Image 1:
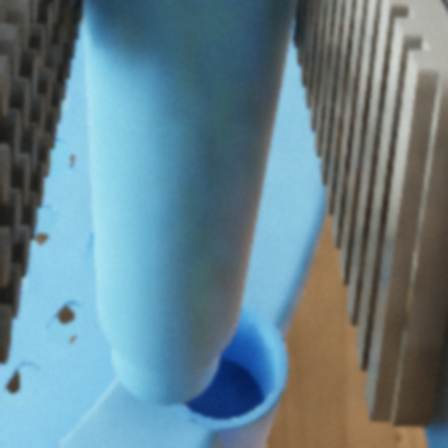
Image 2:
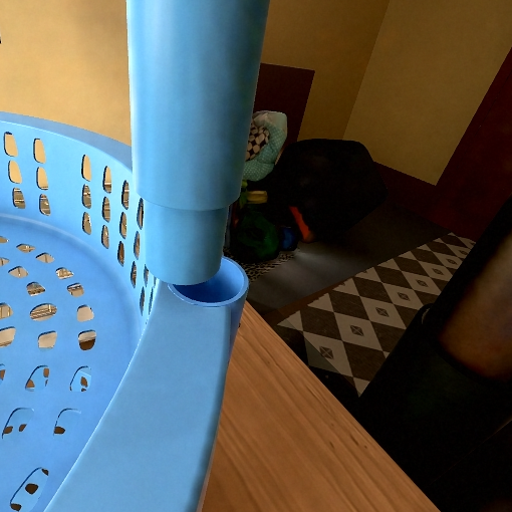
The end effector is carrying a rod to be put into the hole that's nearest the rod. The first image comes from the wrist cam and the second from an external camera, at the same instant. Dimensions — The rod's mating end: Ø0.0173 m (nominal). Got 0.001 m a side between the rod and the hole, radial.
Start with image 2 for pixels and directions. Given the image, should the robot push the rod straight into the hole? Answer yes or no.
No. Swing the rod's top 3° toward the viewer, pivoting on its bottom. Shift the rod 6.3 mm to the right and 7.4 mm away from the viewer. Then slide it straight in.
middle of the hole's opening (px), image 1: x=220, y=359
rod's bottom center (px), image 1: x=165, y=353
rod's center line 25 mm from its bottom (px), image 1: x=170, y=284
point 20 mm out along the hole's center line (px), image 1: x=227, y=315
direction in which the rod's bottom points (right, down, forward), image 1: [-0.03, 0.65, 0.76]
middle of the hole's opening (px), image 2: x=207, y=276
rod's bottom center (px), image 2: x=183, y=262
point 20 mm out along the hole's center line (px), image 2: x=216, y=210
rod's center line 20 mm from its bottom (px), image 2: x=188, y=179
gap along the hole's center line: 9.4 mm
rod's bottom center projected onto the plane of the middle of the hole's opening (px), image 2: x=180, y=292
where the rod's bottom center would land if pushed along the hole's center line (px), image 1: x=164, y=373
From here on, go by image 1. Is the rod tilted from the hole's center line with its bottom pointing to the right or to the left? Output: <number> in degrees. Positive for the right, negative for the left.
0
